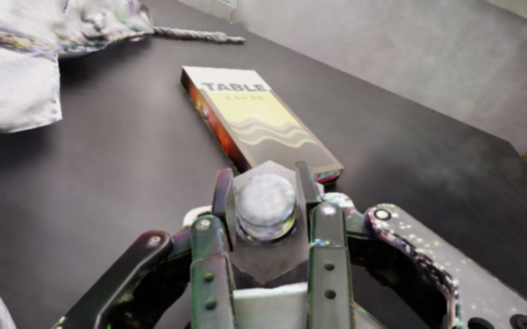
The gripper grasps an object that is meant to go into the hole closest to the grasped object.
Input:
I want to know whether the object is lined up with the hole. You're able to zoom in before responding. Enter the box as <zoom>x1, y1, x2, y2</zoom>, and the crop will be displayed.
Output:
<zoom>200, 160, 330, 290</zoom>
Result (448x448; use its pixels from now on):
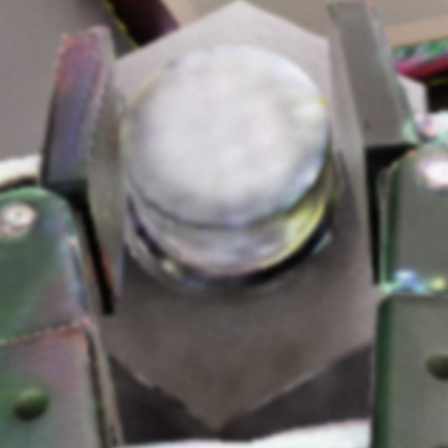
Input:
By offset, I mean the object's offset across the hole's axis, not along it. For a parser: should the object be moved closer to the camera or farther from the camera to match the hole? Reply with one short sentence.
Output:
It should be moved farther from the camera.
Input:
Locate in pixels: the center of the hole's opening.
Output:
(228, 188)
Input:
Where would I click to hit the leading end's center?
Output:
(233, 191)
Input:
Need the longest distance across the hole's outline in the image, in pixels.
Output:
227 px
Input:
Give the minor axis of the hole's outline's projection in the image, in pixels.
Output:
208 px
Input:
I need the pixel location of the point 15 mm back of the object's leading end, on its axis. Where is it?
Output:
(224, 141)
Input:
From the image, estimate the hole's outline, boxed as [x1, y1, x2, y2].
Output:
[117, 88, 342, 300]
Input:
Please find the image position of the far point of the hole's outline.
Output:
(201, 93)
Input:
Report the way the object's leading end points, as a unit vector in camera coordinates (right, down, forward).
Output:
[0.10, 0.60, 0.79]
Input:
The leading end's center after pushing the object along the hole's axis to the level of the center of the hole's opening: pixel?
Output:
(235, 199)
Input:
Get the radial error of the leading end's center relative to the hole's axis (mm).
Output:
2.2 mm
